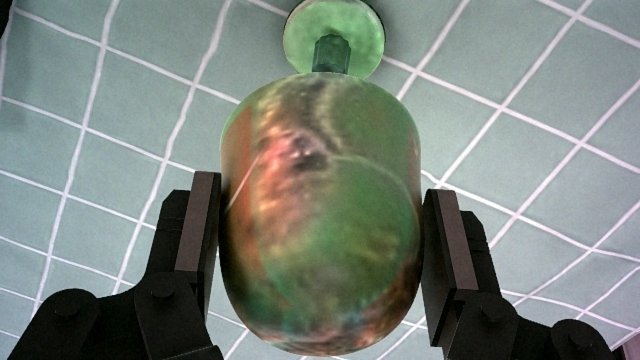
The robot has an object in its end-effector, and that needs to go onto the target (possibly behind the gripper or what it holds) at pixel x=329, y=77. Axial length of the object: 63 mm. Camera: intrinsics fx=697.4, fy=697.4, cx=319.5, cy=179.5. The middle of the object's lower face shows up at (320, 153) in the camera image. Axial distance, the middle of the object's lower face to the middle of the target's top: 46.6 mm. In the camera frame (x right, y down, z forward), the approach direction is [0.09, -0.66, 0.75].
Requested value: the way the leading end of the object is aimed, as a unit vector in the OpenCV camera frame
[0.00, -0.68, 0.73]
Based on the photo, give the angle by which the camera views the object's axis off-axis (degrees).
41
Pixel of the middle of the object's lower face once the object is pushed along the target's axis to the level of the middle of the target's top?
(331, 69)
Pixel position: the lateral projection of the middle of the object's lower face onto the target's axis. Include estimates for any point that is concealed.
(317, 161)
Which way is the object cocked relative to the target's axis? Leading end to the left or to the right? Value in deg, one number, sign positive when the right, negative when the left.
-5
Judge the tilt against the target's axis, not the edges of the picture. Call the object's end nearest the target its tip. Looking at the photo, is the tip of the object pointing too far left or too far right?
It's pointing too far left.
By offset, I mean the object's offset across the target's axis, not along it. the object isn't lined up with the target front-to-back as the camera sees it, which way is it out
forward, toward the camera
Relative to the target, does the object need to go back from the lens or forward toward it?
Back from the lens, 4 mm.
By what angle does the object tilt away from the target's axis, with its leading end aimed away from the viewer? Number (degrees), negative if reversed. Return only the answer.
-1
